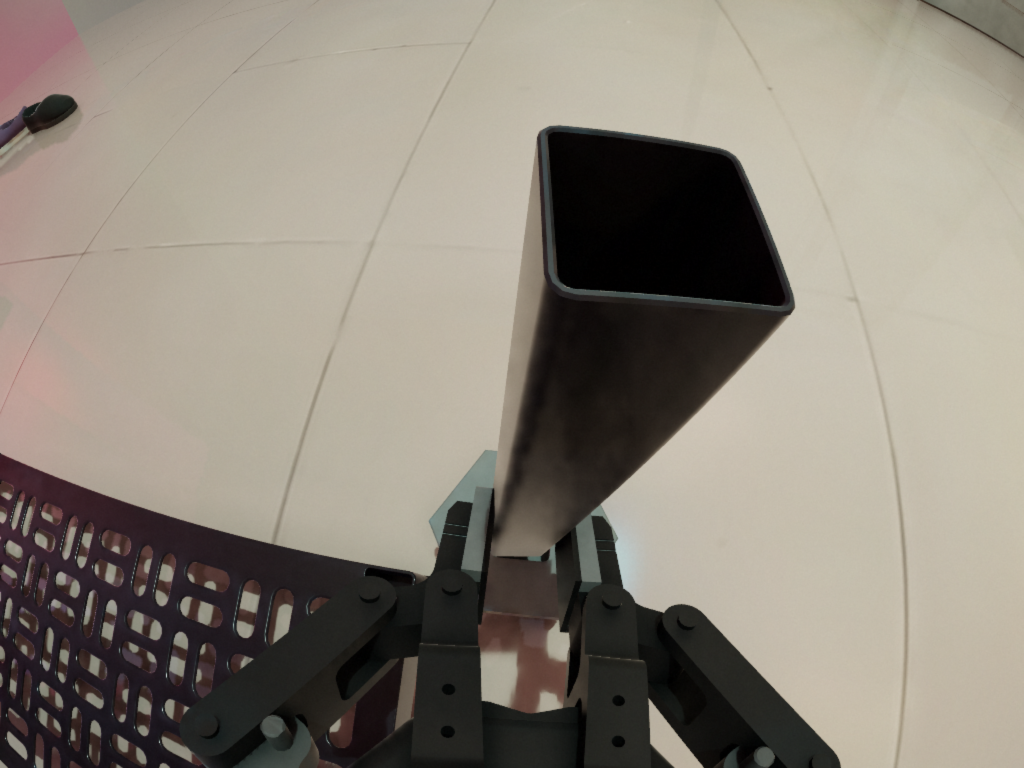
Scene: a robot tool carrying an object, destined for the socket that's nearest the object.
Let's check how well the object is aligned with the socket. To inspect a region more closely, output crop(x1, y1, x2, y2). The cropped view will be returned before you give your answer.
crop(430, 440, 590, 600)
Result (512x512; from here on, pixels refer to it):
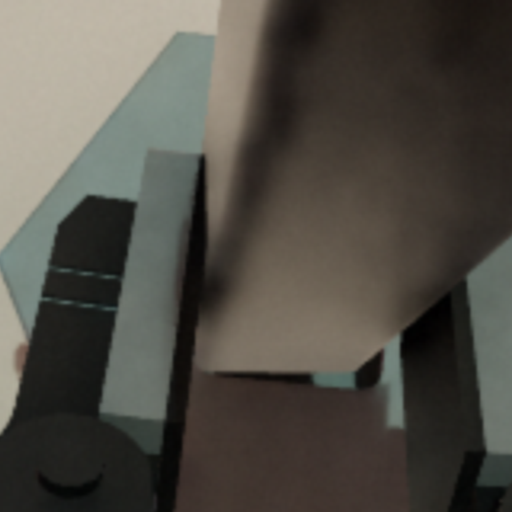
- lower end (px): (278, 288)
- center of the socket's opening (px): (295, 291)
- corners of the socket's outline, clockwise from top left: (213, 193), (397, 209), (380, 391), (191, 372)
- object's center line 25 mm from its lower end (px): (295, 253)
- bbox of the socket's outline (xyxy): [191, 193, 397, 391]
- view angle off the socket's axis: 11°
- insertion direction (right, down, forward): [0.05, 0.47, 0.88]
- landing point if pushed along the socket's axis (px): (284, 319)
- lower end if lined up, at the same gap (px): (291, 257)
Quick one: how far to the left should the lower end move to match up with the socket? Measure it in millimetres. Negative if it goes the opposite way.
-1.6
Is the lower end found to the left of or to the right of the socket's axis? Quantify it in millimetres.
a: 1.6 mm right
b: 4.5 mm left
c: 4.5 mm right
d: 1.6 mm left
d
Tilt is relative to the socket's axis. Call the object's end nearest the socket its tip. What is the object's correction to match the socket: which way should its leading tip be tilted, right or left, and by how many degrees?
Right, 6 degrees
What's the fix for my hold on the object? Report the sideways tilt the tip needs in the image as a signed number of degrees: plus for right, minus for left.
6°
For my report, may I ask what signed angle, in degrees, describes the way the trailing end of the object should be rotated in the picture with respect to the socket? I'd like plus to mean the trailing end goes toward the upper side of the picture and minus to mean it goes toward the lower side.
+2°
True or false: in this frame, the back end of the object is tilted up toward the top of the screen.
False
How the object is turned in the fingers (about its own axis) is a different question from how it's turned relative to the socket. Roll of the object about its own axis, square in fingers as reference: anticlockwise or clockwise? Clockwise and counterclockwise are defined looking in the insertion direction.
anticlockwise
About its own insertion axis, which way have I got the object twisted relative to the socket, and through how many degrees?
Counterclockwise, through 6 degrees.
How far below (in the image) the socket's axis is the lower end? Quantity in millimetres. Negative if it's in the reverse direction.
4.0
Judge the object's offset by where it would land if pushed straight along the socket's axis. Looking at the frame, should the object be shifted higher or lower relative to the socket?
Higher
